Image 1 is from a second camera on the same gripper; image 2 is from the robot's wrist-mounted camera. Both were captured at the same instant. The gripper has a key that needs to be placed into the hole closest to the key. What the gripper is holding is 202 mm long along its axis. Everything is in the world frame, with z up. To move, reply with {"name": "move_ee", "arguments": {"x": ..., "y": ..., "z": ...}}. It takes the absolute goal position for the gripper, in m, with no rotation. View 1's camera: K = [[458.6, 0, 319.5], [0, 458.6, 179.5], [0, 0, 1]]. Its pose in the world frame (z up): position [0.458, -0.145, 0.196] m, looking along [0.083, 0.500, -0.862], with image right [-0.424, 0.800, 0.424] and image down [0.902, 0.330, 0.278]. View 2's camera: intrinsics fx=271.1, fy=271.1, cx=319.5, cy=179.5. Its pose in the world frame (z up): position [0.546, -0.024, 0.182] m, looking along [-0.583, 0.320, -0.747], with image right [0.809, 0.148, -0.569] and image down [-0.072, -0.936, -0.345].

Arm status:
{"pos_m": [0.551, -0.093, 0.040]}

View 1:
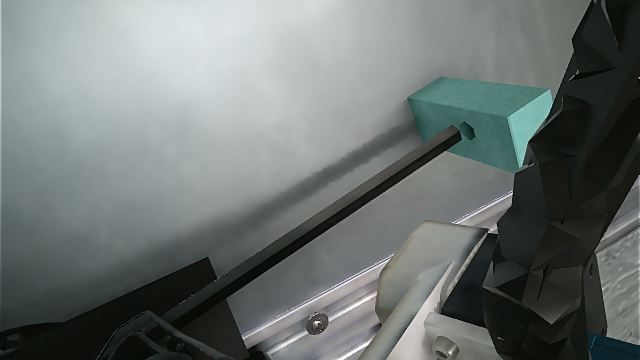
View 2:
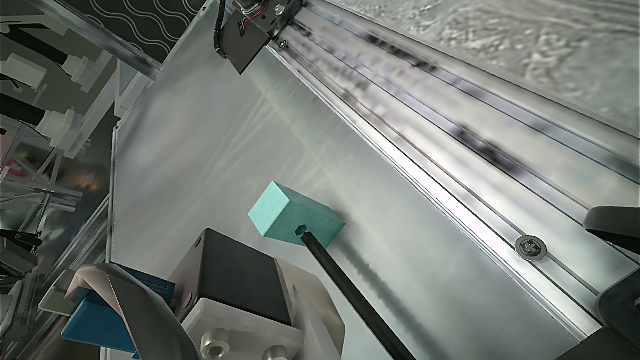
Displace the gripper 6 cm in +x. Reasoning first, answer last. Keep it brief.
Now at [0.551, -0.093, 0.040]
Move by [0.060, 0.000, 0.000]
x: 0.551 + 0.060 = 0.611
y: -0.093 + 0.000 = -0.093
z: 0.040 + 0.000 = 0.040
Final answer: {"name": "move_ee", "arguments": {"x": 0.611, "y": -0.093, "z": 0.040}}

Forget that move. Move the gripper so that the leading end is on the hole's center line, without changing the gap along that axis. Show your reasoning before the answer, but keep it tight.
Now at [0.551, -0.093, 0.040]
Move by [0.001, 0.001, 0.002]
x: 0.551 + 0.001 = 0.552
y: -0.093 + 0.001 = -0.092
z: 0.040 + 0.002 = 0.042
Final answer: {"name": "move_ee", "arguments": {"x": 0.552, "y": -0.092, "z": 0.042}}
